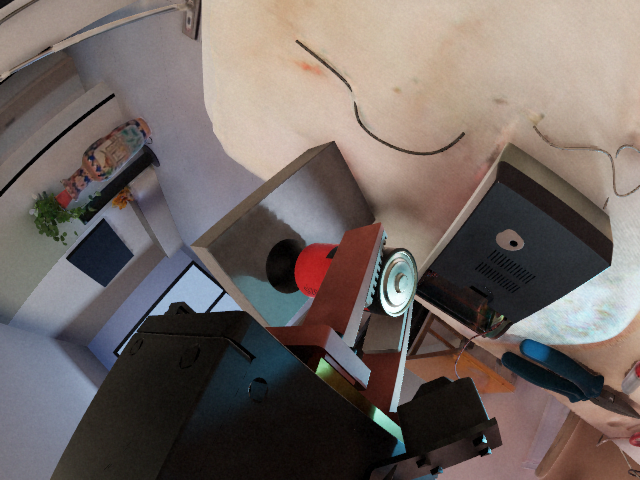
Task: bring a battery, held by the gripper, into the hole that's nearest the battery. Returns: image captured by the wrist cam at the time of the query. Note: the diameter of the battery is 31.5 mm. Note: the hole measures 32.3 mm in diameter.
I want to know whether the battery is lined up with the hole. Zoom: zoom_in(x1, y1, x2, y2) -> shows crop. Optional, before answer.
zoom_in(210, 110, 460, 360)
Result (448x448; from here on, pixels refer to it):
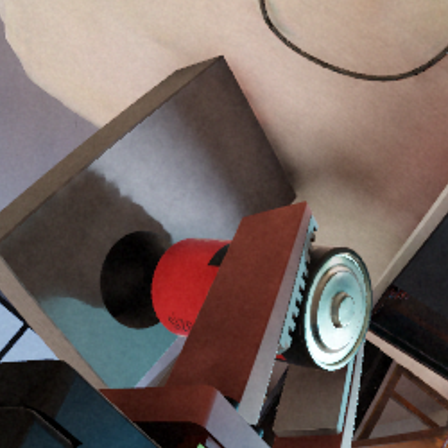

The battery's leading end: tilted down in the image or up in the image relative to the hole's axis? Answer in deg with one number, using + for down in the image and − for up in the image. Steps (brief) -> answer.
Leading end at [190, 287]
50 mm back along its center line: [317, 306]
If it were straight, that would be at [314, 304]
The difference has a component of 2.1 px down in the image
At about 3.92 px/mm, that's 2.1 / 3.92 = 0.5 mm
Its tail end leans asin(0.5 / 50) = 1° that way, so its leading end points up in the image
Answer: -1

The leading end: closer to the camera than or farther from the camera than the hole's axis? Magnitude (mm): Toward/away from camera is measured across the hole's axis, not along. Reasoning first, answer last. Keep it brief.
Leading end at [190, 287], hole at [142, 280]
Gap along the axis ≈ 13.4 mm
Pushed straight in, it lands at [165, 283]
Its miss has a component of 22.7 px farther from the camera
Scale that way ≈ 2.44 px/mm
Offset = 22.7 / 2.44 = 9.3 mm
Answer: 9.3 mm farther

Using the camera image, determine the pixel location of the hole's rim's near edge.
[100, 273]

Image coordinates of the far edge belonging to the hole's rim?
[181, 285]

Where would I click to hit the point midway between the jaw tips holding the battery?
[308, 272]

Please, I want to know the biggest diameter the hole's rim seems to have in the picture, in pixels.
99

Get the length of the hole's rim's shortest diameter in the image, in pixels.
81

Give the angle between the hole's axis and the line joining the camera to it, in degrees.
35

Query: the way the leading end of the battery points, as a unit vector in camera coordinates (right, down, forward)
[-0.66, -0.03, 0.75]

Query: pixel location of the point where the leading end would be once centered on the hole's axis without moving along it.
[167, 283]
